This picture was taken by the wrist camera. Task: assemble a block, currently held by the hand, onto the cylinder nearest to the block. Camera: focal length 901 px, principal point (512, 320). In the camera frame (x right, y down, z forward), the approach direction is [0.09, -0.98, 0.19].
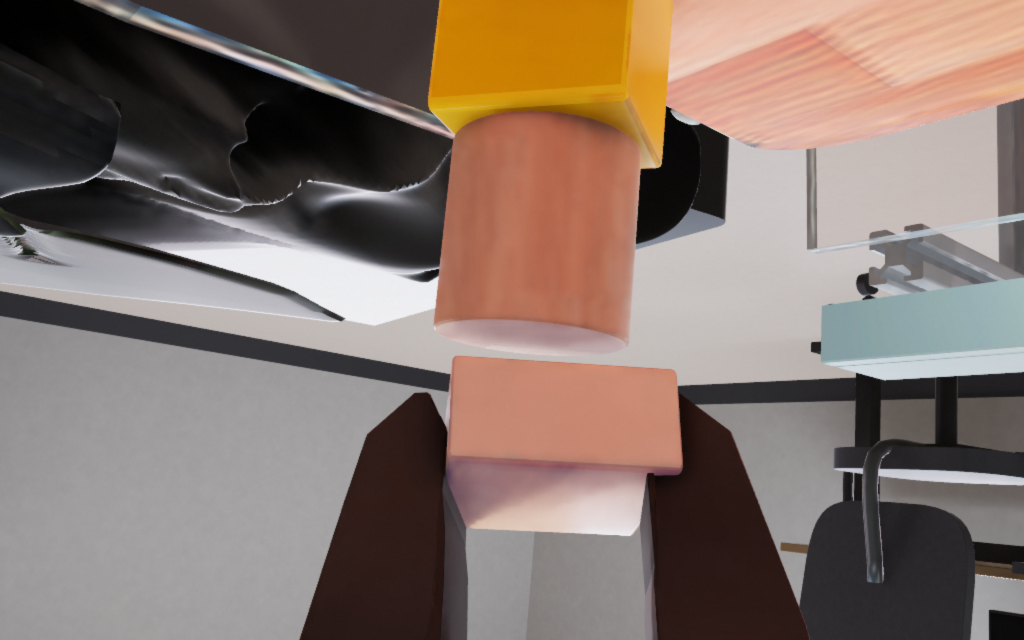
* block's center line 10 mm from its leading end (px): (550, 470)
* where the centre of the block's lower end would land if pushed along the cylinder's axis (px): (555, 341)

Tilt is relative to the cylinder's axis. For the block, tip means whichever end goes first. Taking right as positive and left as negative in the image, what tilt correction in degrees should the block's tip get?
4°

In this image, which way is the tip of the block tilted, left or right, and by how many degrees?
Left, 4 degrees

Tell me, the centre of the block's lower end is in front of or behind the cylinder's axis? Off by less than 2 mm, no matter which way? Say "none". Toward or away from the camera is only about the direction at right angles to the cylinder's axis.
none

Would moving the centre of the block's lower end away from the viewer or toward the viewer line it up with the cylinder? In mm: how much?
away, 0.6 mm
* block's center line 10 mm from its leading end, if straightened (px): (544, 474)
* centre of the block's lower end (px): (549, 405)

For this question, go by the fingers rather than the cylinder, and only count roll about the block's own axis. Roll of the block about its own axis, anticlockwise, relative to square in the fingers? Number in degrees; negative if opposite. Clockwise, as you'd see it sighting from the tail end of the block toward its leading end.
-11

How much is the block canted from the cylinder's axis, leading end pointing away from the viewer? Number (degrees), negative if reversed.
19

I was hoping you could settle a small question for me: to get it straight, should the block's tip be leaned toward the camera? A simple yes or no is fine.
Yes
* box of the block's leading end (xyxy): [442, 351, 677, 448]
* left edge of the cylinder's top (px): (432, 331)
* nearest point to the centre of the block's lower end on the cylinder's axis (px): (525, 403)
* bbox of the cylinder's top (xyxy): [432, 319, 628, 356]
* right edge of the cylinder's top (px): (629, 348)
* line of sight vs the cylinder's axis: 80°
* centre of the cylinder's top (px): (530, 339)
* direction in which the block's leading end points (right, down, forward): [0.02, -0.87, 0.50]

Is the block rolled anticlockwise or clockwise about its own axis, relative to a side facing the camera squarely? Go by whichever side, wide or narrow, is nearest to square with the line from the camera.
clockwise

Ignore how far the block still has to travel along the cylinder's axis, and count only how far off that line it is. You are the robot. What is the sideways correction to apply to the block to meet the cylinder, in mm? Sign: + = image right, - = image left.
-3.6 mm
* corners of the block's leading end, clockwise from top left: (452, 351), (677, 365), (628, 448), (442, 438)
